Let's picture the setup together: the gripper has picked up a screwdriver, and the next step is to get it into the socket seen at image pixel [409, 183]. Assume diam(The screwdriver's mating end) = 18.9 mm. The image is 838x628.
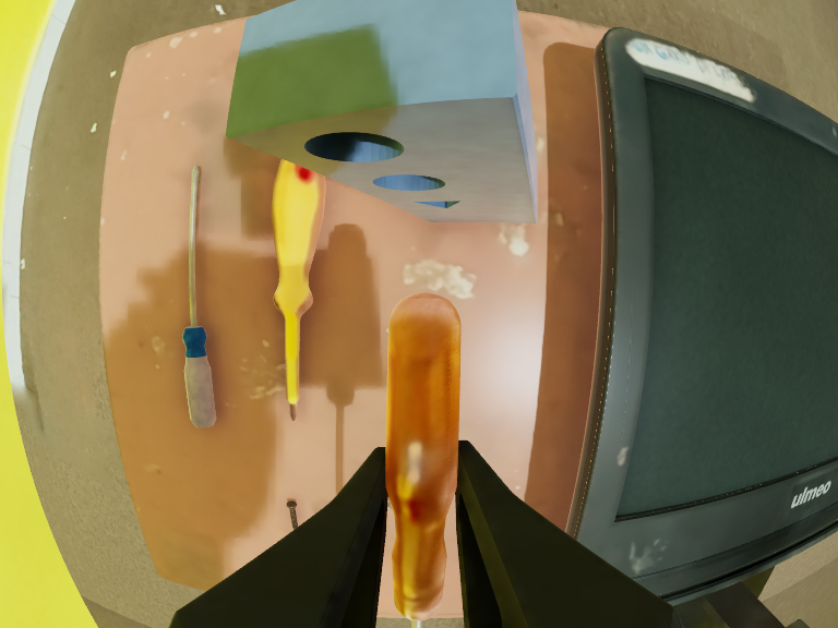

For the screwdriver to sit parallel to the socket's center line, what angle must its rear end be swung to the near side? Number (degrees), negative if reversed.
-8
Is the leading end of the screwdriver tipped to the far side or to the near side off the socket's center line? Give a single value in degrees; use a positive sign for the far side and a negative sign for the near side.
+8
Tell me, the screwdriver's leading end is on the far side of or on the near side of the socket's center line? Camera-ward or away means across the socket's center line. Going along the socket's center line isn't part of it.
near side
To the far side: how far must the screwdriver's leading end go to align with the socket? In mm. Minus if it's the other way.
+18
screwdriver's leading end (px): (425,292)
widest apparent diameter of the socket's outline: 72 px
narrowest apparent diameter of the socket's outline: 16 px
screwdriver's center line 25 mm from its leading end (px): (423,388)
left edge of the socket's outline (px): (372,182)
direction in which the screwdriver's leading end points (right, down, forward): [0.02, -1.00, 0.03]
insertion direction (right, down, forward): [0.03, -0.99, -0.10]
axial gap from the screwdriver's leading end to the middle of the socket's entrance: 33 mm
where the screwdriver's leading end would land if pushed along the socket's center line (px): (429,168)
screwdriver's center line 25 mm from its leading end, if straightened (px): (422,385)
